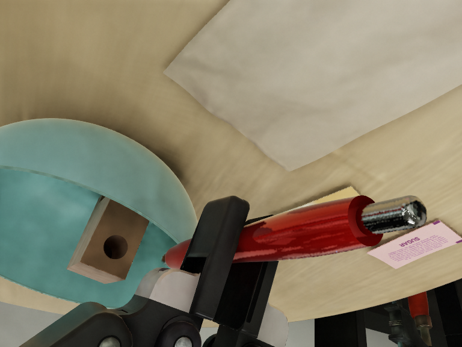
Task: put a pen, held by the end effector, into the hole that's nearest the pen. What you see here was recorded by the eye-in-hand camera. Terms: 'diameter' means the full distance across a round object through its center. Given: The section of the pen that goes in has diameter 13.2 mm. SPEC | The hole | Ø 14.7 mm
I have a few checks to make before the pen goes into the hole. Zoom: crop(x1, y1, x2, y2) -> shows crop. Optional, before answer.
crop(90, 217, 220, 347)
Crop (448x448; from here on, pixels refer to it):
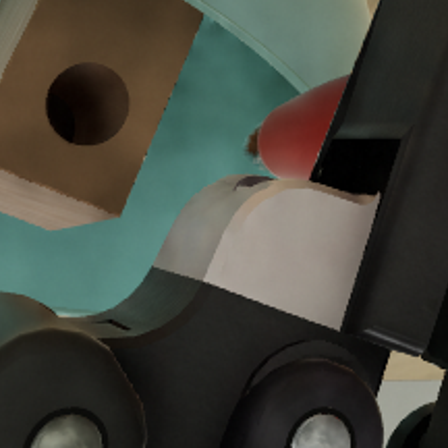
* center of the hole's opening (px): (88, 103)
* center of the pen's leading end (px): (255, 149)
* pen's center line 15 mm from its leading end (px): (294, 141)
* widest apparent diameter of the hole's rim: 85 px
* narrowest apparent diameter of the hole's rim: 82 px
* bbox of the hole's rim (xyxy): [46, 62, 129, 145]
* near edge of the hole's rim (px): (47, 118)
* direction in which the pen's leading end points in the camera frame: [-0.49, 0.26, 0.83]
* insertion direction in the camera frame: [-0.51, 0.28, 0.81]
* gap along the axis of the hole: 0.0570 m
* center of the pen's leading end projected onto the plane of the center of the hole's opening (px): (140, 180)
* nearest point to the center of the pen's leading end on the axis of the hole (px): (191, 53)

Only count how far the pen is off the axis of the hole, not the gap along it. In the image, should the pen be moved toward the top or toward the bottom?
Top

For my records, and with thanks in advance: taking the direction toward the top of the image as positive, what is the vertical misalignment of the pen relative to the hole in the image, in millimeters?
-15.9 mm

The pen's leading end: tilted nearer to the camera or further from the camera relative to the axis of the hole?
further

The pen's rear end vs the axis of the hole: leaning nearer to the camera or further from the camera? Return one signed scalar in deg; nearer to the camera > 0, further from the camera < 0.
2

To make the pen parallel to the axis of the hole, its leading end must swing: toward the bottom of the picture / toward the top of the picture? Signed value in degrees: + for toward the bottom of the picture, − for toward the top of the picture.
1

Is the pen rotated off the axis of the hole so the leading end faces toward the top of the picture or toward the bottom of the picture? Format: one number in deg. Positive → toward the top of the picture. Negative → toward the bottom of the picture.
1

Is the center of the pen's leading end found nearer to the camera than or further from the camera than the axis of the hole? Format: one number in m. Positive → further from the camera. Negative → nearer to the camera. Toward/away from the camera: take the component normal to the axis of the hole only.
0.0044

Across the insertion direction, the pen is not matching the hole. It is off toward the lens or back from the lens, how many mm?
Back from the lens, 4.4 mm.
